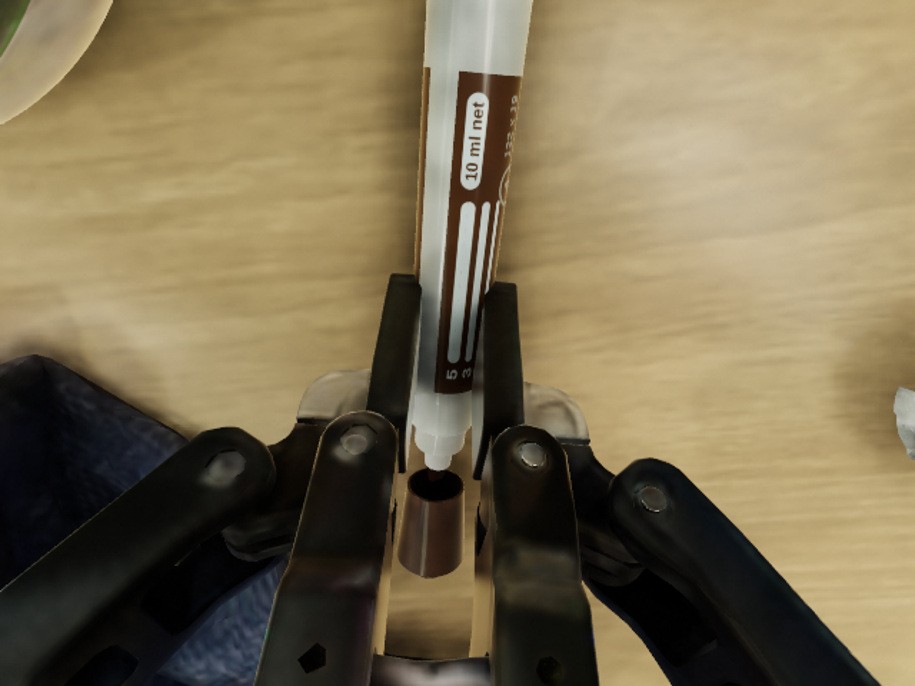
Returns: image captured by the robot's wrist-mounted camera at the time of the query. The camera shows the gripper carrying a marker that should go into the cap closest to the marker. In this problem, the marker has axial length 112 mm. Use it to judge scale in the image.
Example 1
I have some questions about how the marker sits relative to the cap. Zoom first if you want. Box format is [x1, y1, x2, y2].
[380, 370, 530, 520]
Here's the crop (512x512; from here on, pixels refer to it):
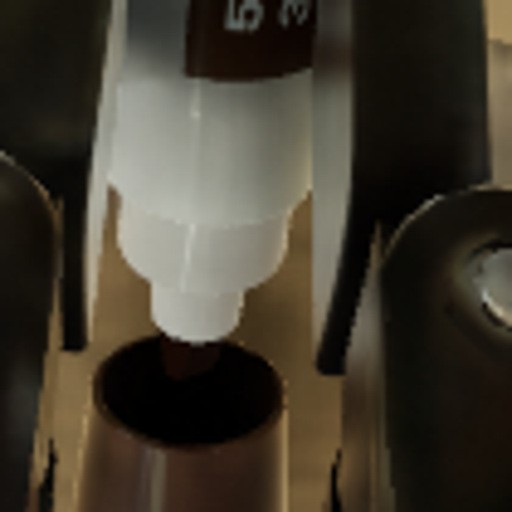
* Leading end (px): (193, 377)
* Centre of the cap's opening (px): (189, 387)
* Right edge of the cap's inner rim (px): (278, 394)
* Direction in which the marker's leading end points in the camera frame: [-0.09, 0.88, 0.46]
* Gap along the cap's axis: 1.4 mm
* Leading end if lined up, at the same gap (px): (190, 373)
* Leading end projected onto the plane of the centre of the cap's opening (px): (192, 391)
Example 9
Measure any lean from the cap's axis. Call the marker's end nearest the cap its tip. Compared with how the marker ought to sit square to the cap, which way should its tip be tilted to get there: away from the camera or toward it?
Toward it
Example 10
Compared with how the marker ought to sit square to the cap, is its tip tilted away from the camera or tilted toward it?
Away from the camera
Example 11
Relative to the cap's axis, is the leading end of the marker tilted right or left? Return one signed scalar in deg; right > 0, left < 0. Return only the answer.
0
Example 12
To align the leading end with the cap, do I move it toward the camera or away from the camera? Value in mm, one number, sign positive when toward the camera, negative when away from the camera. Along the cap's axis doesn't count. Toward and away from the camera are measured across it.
-0.4
